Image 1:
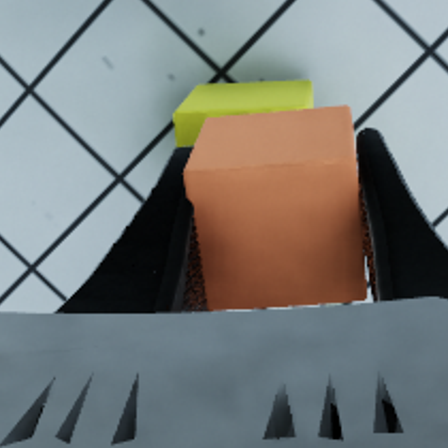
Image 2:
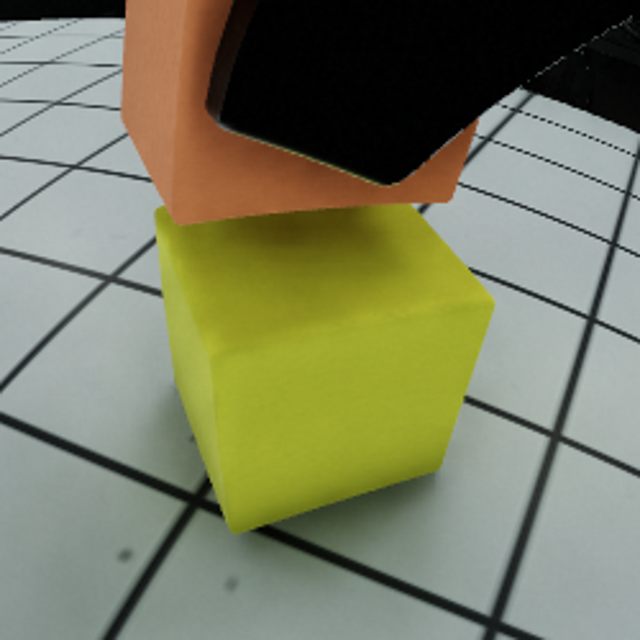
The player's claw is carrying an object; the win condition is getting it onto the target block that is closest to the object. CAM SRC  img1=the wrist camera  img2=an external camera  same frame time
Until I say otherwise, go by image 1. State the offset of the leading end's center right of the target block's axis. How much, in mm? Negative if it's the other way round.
+9.6

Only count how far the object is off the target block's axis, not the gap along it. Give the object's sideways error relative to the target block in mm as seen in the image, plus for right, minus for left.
+9.6 mm
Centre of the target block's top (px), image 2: (313, 241)
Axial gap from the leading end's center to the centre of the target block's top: 7.8 mm
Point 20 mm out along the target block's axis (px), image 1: (233, 202)
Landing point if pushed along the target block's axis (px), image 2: (270, 203)
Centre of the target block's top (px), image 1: (244, 175)

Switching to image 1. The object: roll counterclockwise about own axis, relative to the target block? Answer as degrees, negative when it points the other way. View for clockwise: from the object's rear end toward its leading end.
+2.6

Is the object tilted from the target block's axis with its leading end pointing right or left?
Left

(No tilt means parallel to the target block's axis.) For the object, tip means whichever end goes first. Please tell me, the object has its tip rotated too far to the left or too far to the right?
Too far to the left.
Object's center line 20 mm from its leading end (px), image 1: (280, 211)
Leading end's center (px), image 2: (273, 152)
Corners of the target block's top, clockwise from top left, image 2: (151, 204), (384, 169), (502, 301), (210, 360)
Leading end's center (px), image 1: (284, 175)

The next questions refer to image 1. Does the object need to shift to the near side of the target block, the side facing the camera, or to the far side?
far
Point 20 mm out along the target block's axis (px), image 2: (329, 92)
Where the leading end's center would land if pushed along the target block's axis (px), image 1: (286, 165)

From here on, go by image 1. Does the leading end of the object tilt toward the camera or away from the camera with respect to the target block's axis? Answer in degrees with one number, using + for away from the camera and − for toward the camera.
-4.5

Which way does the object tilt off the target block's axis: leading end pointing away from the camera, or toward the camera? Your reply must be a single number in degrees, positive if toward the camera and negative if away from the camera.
+4.5
